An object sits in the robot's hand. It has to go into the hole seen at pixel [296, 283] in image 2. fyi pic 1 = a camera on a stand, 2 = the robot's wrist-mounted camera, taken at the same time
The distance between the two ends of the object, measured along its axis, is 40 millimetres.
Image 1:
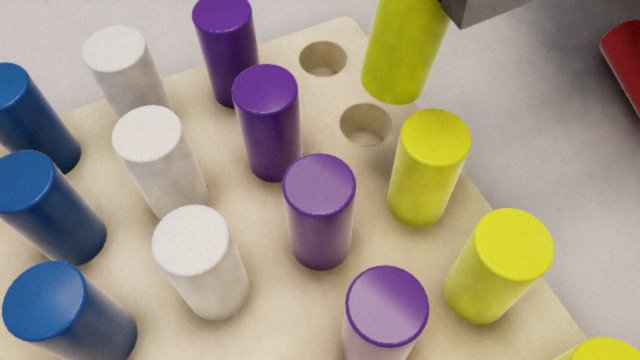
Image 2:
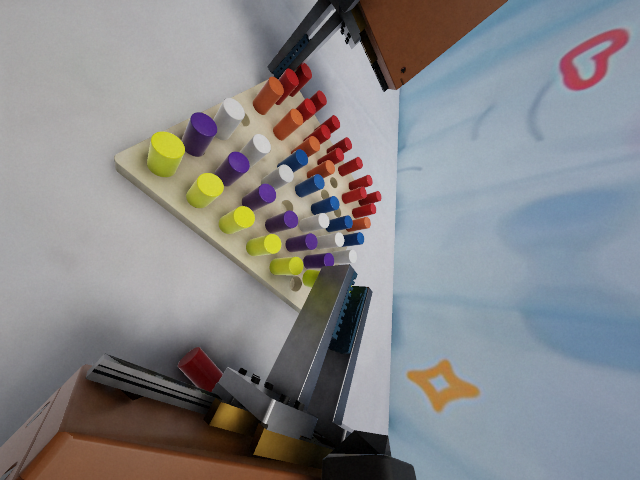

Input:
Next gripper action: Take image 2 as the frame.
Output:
Swing the object's tail end 7° up in the image and 4° away from the camera, pivoting on its leading end. Shift the object 5.4 mm down in the image and 7.7 mm away from the camera. Then push it straight in.
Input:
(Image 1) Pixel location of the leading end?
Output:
(392, 81)
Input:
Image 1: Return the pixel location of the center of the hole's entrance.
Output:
(365, 123)
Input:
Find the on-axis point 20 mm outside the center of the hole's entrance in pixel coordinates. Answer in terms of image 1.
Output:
(371, 73)
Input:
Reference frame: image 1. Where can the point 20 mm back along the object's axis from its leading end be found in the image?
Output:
(415, 6)
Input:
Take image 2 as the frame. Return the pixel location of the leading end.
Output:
(309, 278)
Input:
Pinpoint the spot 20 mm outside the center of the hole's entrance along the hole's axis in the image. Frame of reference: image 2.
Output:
(310, 284)
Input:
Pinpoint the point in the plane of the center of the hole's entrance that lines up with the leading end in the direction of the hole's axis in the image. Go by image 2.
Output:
(289, 277)
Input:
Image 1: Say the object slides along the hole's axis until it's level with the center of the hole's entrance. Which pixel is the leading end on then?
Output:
(381, 150)
